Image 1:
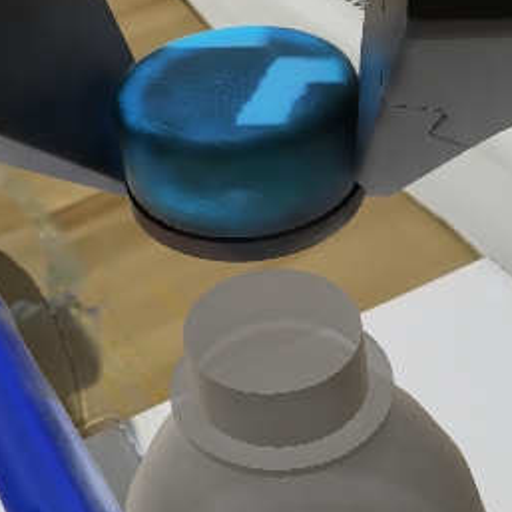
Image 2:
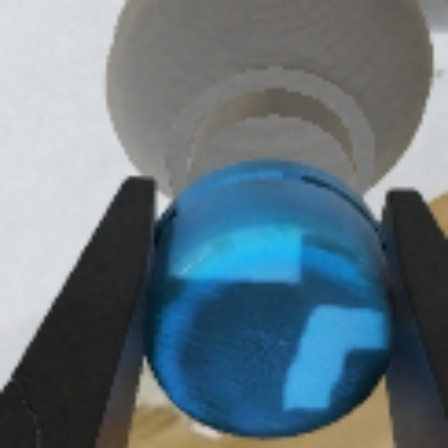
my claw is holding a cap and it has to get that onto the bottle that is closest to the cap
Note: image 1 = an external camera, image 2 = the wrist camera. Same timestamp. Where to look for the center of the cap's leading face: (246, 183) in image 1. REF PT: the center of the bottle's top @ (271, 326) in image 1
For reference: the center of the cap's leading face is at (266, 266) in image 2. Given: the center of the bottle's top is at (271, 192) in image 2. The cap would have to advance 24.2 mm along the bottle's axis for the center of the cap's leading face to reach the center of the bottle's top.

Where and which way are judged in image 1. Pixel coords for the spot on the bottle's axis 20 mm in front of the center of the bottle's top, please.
(260, 219)
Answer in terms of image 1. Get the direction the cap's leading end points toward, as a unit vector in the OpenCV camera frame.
[0.12, 0.80, 0.59]
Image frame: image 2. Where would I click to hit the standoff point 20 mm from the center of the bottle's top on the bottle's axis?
(278, 264)
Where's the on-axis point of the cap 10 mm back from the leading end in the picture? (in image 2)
(270, 311)
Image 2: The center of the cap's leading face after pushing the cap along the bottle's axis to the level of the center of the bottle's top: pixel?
(259, 178)
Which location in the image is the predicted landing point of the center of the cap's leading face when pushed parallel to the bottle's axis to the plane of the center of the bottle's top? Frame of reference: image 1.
(260, 314)
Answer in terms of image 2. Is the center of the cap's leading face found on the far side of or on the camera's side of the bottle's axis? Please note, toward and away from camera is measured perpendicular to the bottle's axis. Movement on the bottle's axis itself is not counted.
camera's side
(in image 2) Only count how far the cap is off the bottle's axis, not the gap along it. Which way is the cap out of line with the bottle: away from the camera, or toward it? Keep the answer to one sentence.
It is out of line toward the camera.
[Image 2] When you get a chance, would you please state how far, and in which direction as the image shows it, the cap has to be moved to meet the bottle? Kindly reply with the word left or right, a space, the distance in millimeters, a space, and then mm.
right 1.6 mm
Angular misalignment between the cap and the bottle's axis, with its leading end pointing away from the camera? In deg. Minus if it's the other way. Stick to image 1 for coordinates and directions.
1
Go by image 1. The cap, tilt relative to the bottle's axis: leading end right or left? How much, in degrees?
0°
